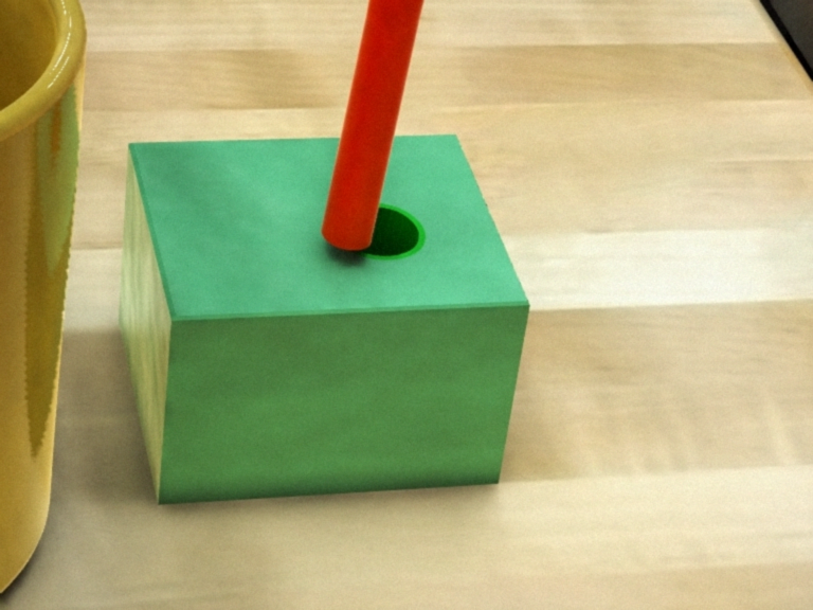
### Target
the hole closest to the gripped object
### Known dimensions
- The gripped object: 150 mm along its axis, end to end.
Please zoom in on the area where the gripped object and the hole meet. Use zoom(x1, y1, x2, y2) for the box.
zoom(210, 60, 490, 340)
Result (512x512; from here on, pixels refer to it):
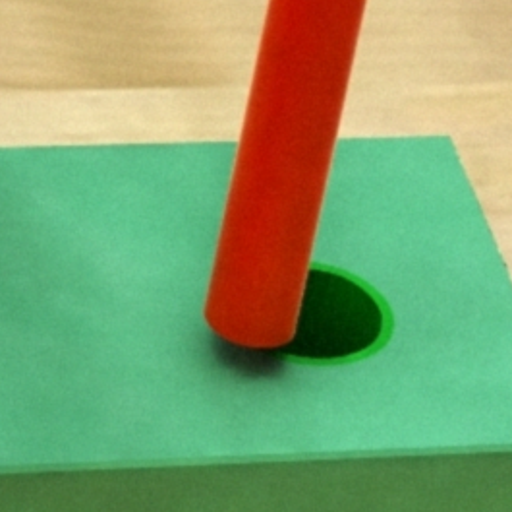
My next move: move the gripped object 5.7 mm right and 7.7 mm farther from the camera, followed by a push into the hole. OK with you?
Not yet. Swing the gripped object's back end 4° left and 4° closer to the camera, pivoting on its lower end. Then make that move, and guide it straight in.
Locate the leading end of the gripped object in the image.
(249, 321)
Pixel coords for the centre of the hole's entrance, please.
(308, 312)
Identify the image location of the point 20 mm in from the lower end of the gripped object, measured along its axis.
(286, 143)
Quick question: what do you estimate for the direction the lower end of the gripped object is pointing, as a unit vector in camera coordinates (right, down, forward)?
[-0.19, 0.83, 0.52]
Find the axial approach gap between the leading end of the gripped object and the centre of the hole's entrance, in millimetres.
3.4
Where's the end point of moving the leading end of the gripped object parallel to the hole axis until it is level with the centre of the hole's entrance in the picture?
(245, 349)
